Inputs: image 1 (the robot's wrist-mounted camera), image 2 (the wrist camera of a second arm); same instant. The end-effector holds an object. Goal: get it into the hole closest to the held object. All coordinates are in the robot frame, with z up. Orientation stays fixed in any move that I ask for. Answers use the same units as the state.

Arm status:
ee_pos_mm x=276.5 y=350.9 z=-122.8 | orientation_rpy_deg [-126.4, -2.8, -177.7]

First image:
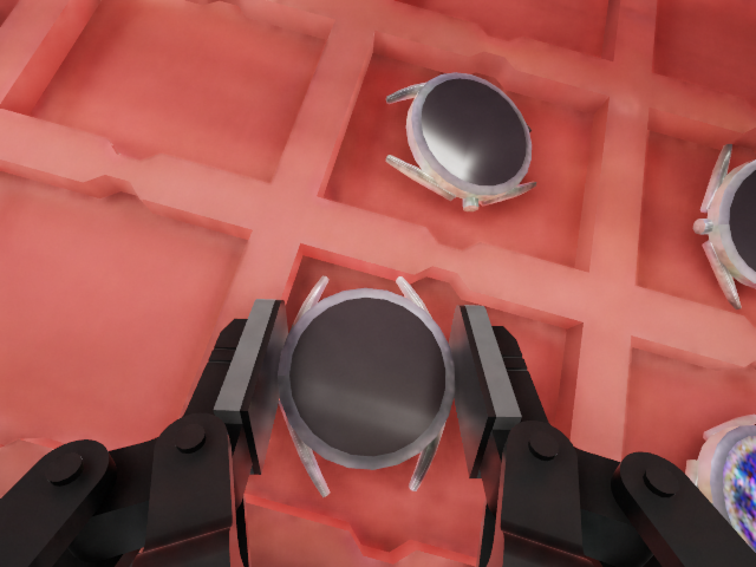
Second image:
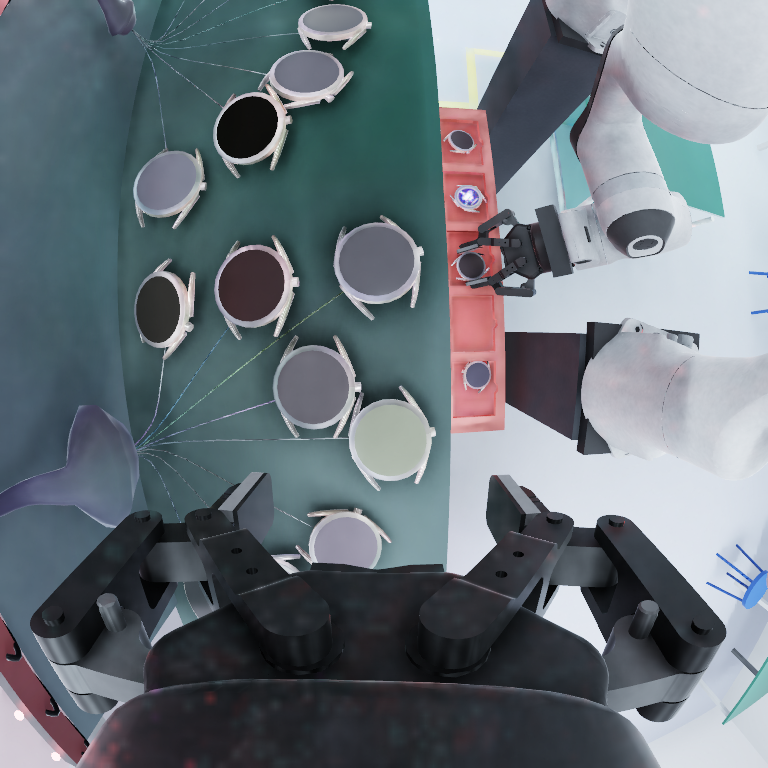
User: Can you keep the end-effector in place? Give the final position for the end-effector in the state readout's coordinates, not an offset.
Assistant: x=276.5 y=350.9 z=-122.8
